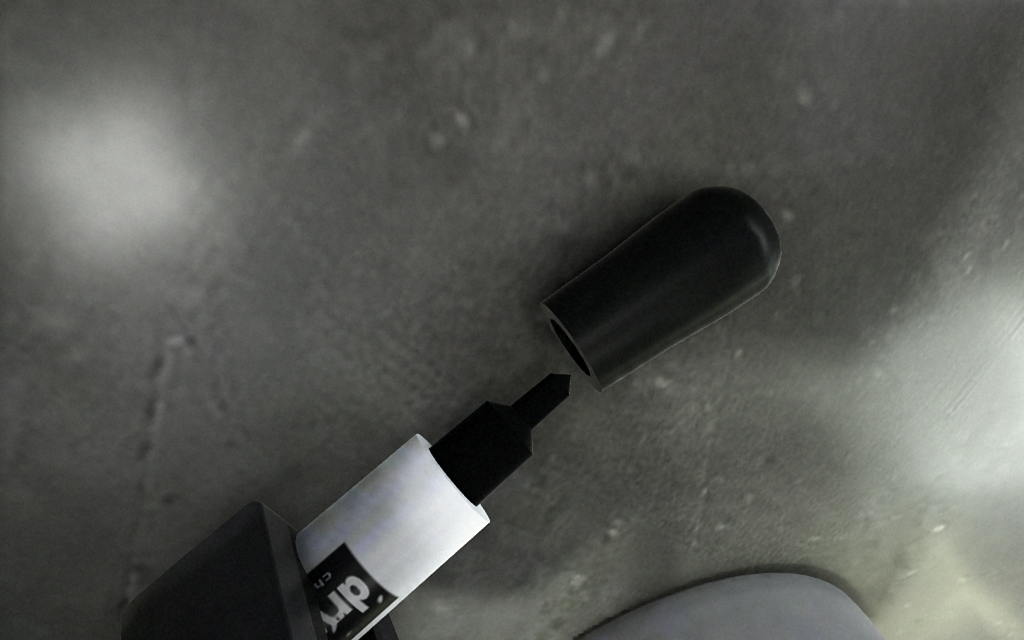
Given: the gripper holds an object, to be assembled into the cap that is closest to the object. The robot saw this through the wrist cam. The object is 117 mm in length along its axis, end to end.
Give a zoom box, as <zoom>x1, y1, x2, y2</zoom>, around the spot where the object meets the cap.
<zoom>350, 210, 770, 630</zoom>
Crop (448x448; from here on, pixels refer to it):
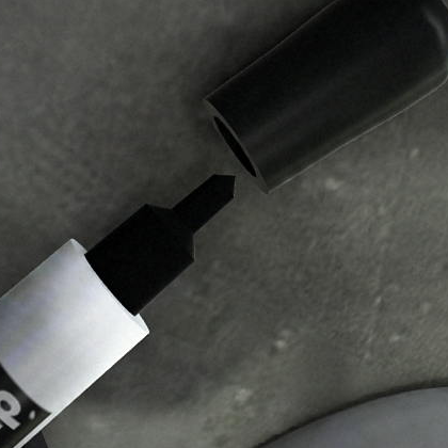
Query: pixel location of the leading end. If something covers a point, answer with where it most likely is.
(235, 175)
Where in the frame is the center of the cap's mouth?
(234, 146)
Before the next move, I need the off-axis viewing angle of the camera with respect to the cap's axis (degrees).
83°
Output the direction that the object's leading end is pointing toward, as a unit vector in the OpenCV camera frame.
[0.76, -0.64, 0.12]
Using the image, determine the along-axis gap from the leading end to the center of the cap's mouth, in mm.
3 mm
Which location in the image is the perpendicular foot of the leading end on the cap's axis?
(215, 159)
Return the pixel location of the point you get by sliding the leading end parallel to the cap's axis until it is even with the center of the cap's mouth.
(257, 161)
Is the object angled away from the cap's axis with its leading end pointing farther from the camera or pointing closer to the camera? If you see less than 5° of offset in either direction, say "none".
none
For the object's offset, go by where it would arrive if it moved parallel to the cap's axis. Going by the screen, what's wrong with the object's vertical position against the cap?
It's low
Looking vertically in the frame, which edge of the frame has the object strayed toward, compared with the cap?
The bottom edge
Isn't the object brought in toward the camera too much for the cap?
Yes
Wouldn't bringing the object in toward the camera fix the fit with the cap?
No
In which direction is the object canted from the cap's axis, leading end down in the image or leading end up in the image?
Up
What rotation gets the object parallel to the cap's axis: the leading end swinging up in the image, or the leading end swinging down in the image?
Down
